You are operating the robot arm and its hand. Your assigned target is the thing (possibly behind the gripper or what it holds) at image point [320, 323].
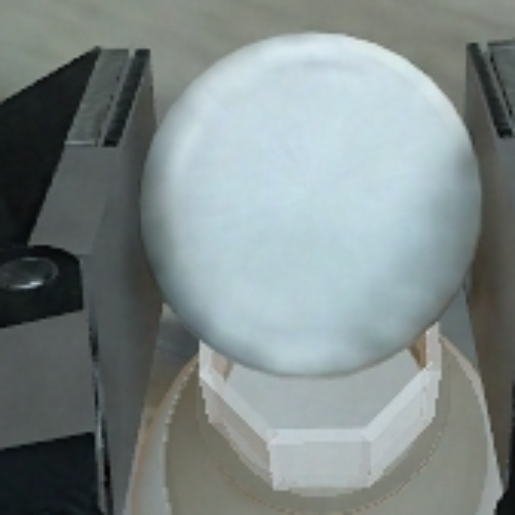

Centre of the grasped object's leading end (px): (312, 218)
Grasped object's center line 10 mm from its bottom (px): (312, 206)
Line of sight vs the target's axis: 24°
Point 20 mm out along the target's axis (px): (317, 234)
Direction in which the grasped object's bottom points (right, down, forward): [-0.08, 0.28, 0.96]
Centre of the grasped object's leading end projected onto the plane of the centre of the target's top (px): (314, 261)
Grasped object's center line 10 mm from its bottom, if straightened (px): (310, 168)
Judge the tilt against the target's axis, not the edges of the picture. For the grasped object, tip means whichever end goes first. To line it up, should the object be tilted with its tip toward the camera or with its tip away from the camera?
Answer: Tilt it 22° with its tip toward the camera.
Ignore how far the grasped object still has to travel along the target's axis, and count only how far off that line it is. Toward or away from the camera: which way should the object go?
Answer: Toward the camera
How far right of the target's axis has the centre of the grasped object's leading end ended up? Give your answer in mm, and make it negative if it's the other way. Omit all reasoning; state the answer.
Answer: -0.4
